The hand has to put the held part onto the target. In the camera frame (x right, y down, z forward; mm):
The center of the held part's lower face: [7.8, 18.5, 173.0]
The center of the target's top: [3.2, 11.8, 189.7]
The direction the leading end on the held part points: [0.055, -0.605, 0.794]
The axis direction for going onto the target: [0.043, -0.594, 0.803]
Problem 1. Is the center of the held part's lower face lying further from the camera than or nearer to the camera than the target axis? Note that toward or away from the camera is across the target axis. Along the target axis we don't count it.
Nearer

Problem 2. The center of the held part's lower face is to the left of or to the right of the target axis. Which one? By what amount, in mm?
Right, 5 mm

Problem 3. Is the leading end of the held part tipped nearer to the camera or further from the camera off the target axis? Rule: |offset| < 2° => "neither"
neither

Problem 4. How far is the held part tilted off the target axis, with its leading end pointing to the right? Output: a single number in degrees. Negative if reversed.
1
